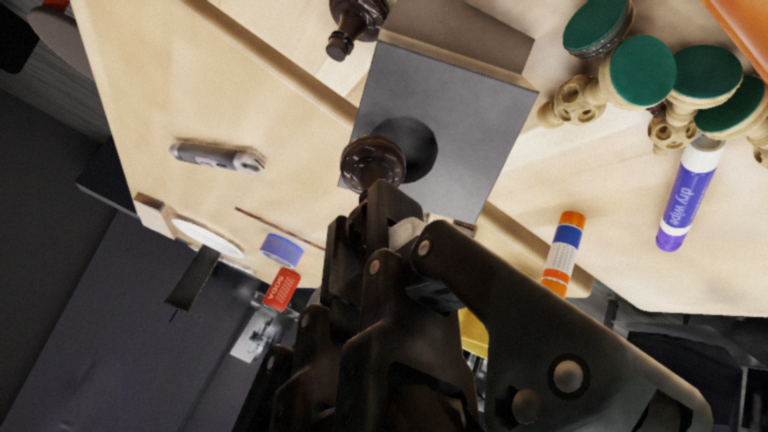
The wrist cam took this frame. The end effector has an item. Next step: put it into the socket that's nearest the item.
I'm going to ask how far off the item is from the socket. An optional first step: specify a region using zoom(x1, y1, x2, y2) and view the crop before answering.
zoom(270, 30, 510, 270)
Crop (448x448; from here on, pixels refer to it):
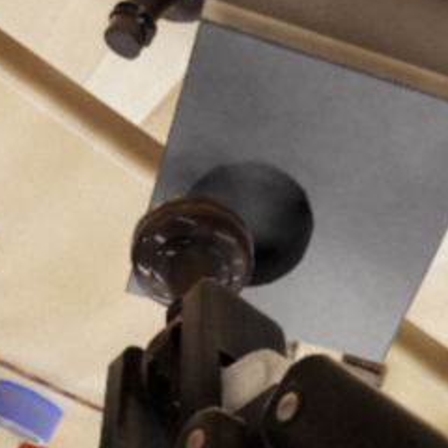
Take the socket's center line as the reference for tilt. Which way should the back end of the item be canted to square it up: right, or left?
It should be canted left.
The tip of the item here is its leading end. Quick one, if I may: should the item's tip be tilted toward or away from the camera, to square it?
Away
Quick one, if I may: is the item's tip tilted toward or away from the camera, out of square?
Toward
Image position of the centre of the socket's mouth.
(245, 226)
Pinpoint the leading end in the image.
(191, 245)
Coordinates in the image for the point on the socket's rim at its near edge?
(250, 159)
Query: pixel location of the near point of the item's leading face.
(194, 192)
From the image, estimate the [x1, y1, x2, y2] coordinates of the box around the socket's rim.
[179, 160, 312, 286]
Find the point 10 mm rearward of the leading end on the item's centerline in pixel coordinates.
(192, 270)
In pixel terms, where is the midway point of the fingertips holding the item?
(193, 341)
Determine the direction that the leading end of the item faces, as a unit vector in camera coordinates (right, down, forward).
[-0.04, -0.65, 0.76]
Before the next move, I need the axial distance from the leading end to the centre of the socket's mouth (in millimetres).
12.8 mm
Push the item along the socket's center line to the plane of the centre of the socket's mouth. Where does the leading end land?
(194, 225)
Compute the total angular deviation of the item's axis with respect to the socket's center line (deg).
11°
